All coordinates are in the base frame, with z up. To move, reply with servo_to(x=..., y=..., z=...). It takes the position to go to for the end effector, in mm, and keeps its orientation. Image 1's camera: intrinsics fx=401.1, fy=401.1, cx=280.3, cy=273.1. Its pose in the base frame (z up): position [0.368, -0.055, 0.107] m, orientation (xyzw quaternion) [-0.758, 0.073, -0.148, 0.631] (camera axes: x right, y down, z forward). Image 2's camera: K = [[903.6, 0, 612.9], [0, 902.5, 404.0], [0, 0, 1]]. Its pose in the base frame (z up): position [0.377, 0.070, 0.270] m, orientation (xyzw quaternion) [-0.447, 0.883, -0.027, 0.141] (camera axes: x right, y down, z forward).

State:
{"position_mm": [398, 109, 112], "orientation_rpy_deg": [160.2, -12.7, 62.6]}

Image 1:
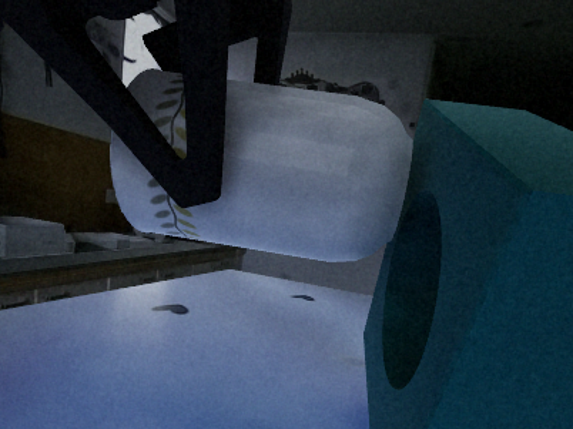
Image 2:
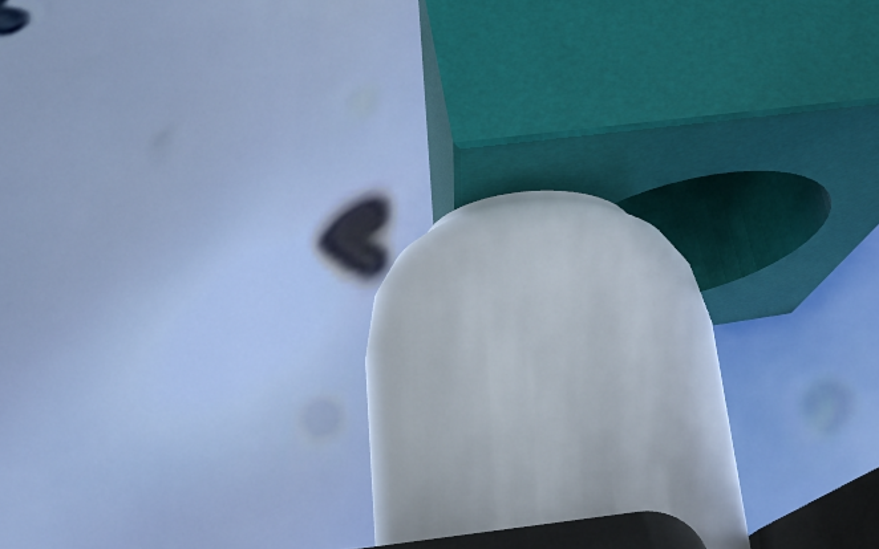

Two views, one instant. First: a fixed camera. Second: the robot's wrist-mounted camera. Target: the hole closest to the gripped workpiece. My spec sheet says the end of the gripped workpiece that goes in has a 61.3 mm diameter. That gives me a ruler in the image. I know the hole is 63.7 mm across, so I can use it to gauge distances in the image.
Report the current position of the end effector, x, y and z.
[398, 109, 112]
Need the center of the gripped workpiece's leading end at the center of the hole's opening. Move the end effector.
servo_to(x=391, y=85, z=80)
